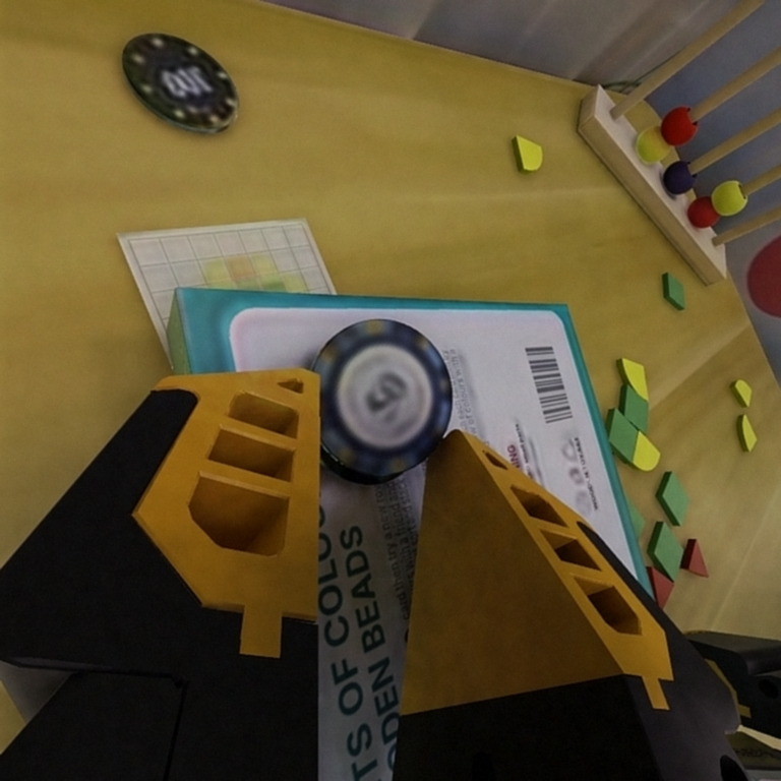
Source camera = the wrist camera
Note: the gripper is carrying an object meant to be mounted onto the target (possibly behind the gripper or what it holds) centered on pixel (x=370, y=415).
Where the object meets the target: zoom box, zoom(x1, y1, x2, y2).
zoom(190, 260, 510, 580)
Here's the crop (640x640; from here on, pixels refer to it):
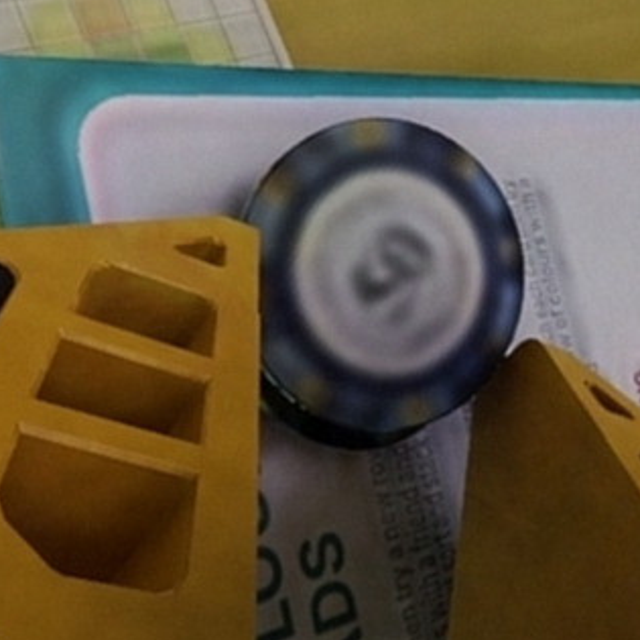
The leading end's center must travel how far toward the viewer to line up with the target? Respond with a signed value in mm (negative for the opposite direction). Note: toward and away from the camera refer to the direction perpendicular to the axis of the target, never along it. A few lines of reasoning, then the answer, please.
Leading end at (382, 273), target at (360, 311)
Gap along the axis ≈ 14.6 mm
Pushed straight on, it lands at (332, 296)
Its miss has a component of 20.6 px toward the viewer
Scale that way ≈ 5.91 px/mm
Offset = 20.6 / 5.91 = 3.5 mm
Answer: -3.5
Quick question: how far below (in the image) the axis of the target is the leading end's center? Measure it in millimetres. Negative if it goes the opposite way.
-3.6
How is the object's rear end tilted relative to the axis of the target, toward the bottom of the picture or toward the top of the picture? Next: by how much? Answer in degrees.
down, 7 degrees
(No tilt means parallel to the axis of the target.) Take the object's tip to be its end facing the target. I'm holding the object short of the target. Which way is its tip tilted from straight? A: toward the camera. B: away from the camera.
B
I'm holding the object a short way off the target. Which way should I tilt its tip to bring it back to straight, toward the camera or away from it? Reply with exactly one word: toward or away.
toward
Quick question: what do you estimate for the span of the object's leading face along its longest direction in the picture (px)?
307 px
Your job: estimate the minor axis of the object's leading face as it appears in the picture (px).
283 px
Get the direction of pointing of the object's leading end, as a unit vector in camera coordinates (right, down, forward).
[-0.39, 0.05, 0.92]
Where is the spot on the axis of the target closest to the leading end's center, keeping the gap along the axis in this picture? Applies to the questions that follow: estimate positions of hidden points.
(413, 291)
